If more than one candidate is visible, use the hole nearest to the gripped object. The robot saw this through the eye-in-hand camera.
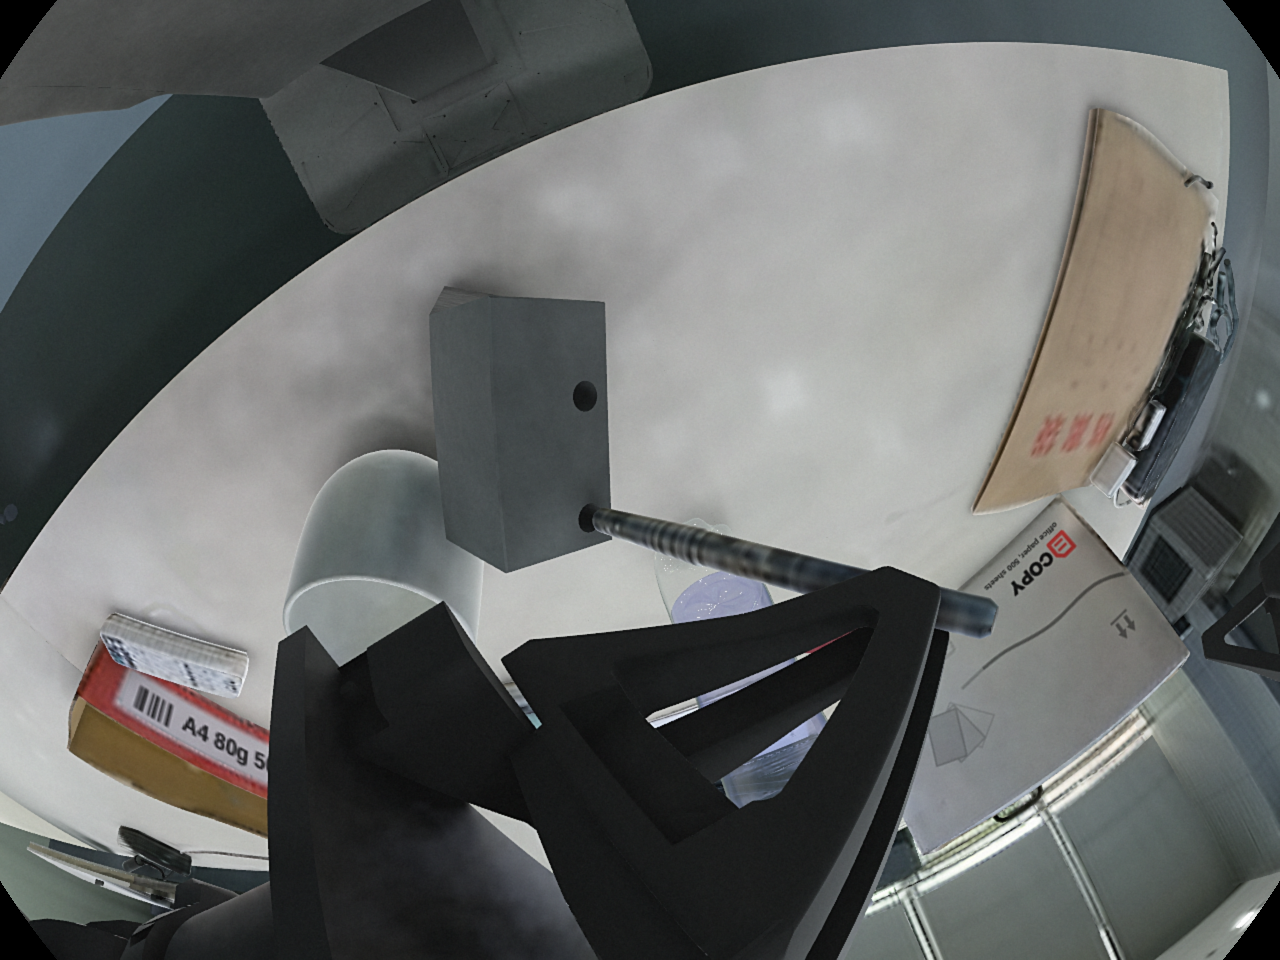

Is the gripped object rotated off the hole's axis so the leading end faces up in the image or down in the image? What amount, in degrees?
Down, 1 degree

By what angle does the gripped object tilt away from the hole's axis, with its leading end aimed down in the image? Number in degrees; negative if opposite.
1

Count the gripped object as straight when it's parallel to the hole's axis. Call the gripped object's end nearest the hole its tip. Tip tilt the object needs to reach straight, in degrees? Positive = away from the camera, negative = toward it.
-5°

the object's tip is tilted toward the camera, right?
no

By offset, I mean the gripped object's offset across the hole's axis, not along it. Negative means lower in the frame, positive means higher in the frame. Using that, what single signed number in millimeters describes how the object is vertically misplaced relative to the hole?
+1 mm
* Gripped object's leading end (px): (600, 519)
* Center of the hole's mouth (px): (590, 517)
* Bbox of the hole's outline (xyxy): [578, 502, 601, 532]
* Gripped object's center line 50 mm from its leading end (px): (708, 548)
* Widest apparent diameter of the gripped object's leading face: 25 px
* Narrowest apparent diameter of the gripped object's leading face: 19 px
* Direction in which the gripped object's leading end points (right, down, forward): [-0.65, -0.11, 0.75]
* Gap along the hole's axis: 5 mm
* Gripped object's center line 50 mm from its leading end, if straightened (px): (716, 553)
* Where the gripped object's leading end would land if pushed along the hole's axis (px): (590, 516)
